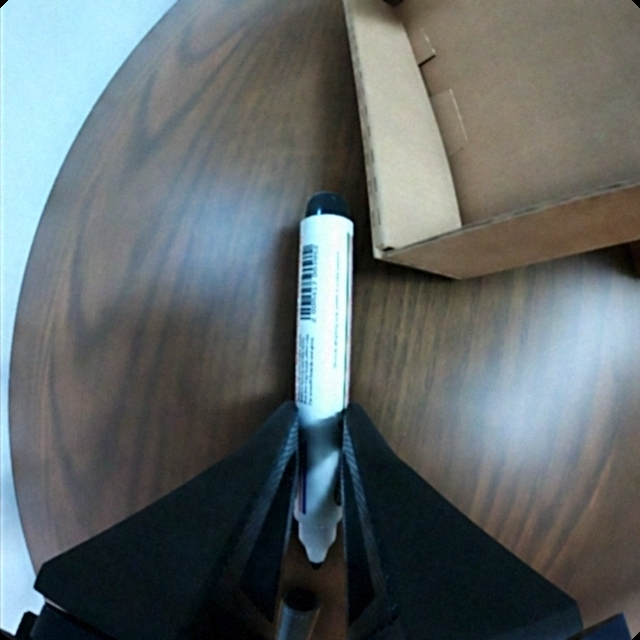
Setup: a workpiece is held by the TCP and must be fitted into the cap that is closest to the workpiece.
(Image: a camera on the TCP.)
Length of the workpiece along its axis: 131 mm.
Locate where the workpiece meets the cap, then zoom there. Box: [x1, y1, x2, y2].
[260, 480, 400, 620]
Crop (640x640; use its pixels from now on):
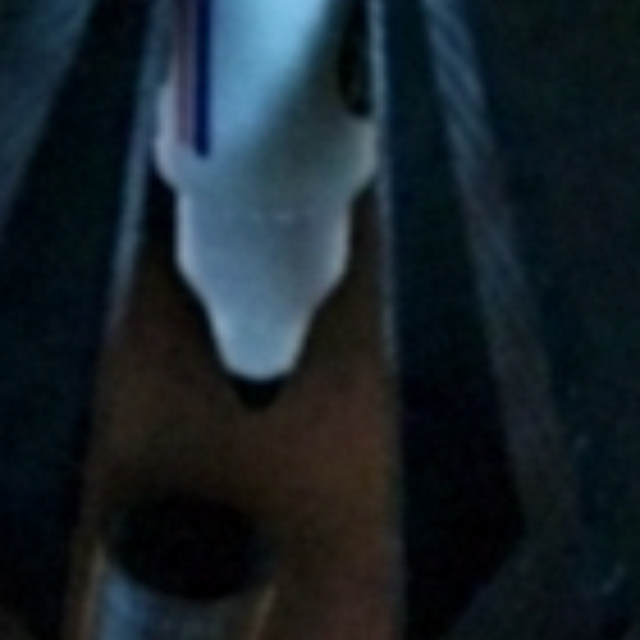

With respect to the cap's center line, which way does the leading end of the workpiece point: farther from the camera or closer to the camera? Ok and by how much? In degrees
farther, 7 degrees

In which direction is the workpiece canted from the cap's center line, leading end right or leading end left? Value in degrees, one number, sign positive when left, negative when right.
-8

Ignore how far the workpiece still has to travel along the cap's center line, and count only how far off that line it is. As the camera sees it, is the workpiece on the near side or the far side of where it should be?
the far side

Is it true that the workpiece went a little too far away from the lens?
Yes

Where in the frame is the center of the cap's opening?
(191, 546)

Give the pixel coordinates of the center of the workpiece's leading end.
(256, 408)

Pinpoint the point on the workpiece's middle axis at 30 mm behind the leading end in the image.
(266, 131)

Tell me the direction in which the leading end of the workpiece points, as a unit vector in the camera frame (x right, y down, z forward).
[-0.03, 1.00, -0.03]

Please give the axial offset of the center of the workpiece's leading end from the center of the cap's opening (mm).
16 mm

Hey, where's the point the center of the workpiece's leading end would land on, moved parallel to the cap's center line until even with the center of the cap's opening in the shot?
(225, 528)

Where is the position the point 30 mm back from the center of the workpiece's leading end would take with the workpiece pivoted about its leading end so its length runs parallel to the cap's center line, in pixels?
(326, 117)
